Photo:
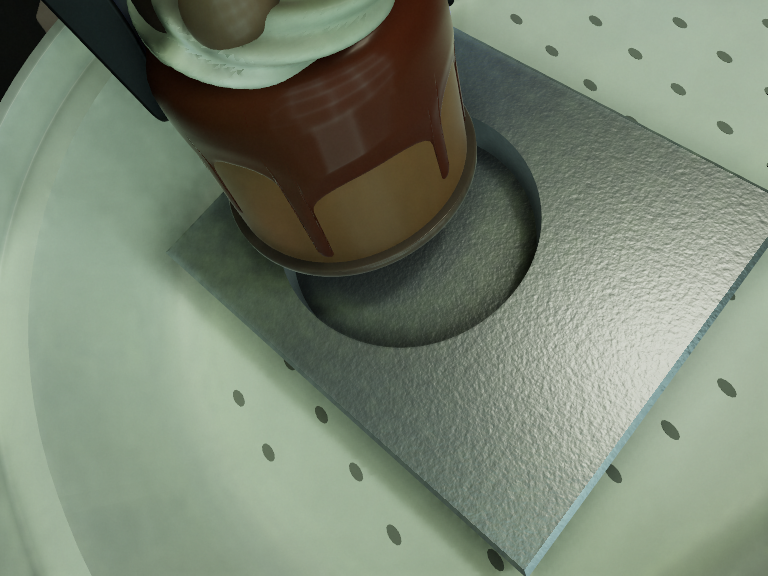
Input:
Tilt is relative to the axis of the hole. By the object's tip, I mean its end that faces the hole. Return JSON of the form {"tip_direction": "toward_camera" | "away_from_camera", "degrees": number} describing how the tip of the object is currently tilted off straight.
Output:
{"tip_direction": "toward_camera", "degrees": 5}

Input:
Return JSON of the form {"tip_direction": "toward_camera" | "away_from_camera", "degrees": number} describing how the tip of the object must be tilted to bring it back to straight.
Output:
{"tip_direction": "away_from_camera", "degrees": 5}

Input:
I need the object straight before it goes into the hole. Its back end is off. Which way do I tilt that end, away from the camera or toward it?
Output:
Toward the camera.

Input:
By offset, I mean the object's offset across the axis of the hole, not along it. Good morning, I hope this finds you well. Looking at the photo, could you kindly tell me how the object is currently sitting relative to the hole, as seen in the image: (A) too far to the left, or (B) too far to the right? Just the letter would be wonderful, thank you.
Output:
A

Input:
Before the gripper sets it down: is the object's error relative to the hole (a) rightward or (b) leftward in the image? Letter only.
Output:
b

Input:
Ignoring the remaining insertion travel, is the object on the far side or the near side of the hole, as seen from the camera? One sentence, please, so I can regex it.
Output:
It is on the far side.
